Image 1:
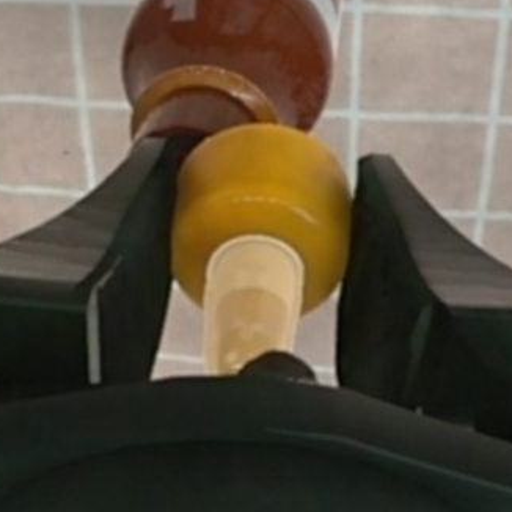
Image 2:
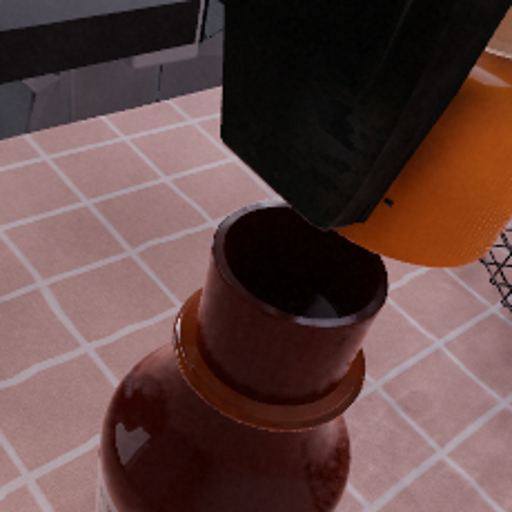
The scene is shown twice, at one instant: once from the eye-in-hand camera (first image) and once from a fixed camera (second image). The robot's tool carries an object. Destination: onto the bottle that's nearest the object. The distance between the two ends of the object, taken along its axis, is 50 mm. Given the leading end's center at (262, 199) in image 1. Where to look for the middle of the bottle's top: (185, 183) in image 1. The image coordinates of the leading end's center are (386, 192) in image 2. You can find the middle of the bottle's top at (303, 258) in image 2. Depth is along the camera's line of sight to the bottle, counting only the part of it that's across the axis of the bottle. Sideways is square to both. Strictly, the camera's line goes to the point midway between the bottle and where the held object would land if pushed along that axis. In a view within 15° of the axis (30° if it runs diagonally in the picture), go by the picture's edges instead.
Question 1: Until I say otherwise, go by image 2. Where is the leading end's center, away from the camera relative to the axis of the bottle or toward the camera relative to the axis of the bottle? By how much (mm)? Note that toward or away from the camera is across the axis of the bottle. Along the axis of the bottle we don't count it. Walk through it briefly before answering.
Image 2: leading end at (386, 192), bottle at (303, 258)
Image 1: leading end at (262, 199), bottle at (185, 183)
Let g be the gap along the axis, d the offset away from image 2's camera, and s the offset to the right in image 2
s ≈ 6.8 mm
In image 2 it looks 12.5 mm out along the axis: 0.79 g + 0.62 d - 0.03 s = 12.5
In image 1 it looks -1.8 mm out along the axis: 0.56 g - 0.62 d + 0.54 s = -1.8
Solving: g = 5.4 mm, d = 13.7 mm
Answer: 13.7 mm away
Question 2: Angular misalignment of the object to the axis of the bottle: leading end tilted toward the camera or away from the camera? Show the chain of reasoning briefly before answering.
If it were straight, the object would be seen about 60° from end-on
It's seen about 64° from end-on
Its back end leans 64 - 60 = 4° away from the camera, so its leading end points toward the camera
Answer: Toward
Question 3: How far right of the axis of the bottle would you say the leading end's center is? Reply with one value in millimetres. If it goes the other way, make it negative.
6.8
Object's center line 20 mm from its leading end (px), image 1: (258, 267)
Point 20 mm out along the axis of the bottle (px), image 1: (163, 244)
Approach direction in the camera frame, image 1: [0.19, -0.42, 0.88]
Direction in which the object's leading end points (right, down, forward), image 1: [0.11, -0.44, 0.89]
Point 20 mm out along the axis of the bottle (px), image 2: (358, 118)
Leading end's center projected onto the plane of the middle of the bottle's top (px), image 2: (371, 223)
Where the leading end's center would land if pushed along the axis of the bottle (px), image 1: (266, 183)
